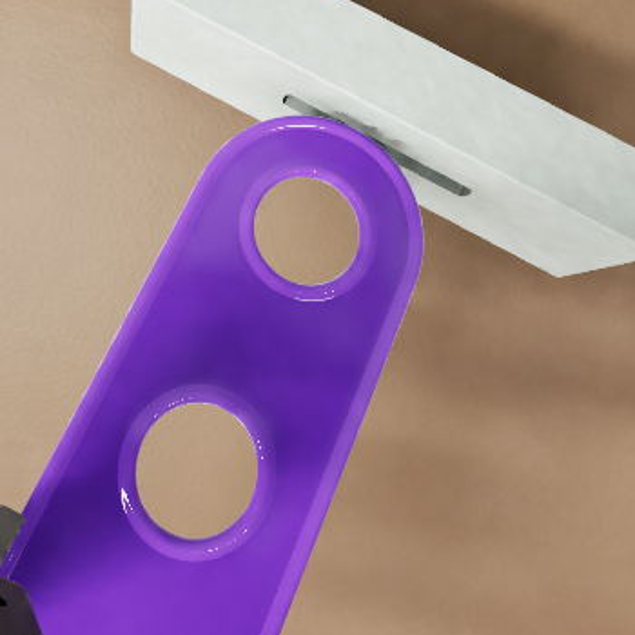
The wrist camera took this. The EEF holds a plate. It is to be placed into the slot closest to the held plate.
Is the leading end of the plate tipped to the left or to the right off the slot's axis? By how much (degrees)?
0°

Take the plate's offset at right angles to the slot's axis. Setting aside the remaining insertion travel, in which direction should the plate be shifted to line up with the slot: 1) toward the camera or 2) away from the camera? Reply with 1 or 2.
2

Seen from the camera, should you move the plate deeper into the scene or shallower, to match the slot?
Deeper

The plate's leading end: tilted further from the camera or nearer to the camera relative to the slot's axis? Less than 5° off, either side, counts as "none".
none

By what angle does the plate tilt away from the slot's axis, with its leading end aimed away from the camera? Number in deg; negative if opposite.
1

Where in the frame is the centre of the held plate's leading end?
(353, 129)

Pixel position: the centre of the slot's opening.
(375, 145)

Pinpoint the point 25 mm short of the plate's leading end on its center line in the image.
(309, 225)

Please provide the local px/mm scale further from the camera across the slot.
1.5

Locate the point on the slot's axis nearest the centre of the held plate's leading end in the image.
(371, 155)

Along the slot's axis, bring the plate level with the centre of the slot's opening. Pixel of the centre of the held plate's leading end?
(358, 119)
